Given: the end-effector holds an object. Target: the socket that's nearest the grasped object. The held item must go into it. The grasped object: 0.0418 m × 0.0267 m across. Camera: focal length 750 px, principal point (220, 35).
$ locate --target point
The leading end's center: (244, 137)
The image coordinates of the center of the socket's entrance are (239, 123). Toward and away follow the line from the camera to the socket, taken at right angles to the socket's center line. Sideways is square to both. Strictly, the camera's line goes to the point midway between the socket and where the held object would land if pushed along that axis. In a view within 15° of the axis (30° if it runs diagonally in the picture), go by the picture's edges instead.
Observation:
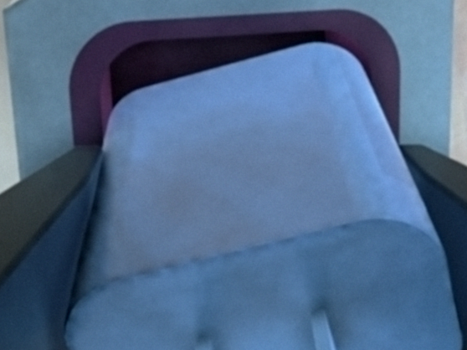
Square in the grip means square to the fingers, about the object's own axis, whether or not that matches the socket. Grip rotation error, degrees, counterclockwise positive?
+17°
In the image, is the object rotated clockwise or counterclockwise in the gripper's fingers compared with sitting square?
counterclockwise
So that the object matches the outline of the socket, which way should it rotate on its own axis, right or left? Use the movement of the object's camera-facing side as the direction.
Right
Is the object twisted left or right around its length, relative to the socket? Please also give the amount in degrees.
Left, 15 deg
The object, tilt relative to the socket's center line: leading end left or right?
Right
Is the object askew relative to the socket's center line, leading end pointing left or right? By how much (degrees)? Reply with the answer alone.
Right, 8 deg
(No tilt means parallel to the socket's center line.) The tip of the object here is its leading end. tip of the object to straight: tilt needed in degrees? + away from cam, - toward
+9°
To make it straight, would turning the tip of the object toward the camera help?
No
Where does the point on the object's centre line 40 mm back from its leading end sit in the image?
(264, 325)
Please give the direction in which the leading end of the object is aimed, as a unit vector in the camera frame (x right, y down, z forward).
[-0.03, -0.40, 0.91]
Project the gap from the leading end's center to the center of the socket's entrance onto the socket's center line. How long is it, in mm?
7 mm
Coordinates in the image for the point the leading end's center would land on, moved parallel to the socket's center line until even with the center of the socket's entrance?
(239, 123)
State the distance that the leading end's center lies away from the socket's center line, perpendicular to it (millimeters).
0 mm
